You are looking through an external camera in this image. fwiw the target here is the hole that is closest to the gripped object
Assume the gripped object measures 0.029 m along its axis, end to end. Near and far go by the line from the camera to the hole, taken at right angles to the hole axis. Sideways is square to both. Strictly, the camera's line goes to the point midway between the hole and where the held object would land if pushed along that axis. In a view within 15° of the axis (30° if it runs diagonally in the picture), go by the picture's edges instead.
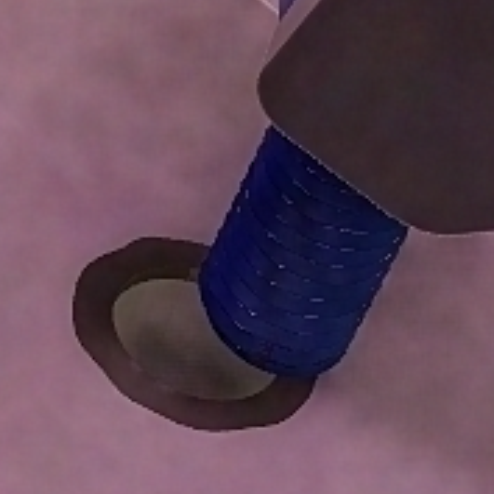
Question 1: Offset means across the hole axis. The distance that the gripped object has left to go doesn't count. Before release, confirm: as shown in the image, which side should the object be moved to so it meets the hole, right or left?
Left
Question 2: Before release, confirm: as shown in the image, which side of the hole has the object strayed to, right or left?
Right
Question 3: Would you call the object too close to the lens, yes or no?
No
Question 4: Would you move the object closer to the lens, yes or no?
Yes
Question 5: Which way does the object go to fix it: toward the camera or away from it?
Toward the camera, 2.8 mm.
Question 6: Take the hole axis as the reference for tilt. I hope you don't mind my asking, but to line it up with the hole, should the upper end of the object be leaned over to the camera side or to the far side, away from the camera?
Far side
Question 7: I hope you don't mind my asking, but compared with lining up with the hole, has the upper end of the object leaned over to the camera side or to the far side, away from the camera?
Camera side
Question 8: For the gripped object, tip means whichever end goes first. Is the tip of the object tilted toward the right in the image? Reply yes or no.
no
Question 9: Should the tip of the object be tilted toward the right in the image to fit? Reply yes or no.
yes
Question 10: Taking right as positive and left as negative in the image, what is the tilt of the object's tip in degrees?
-3°
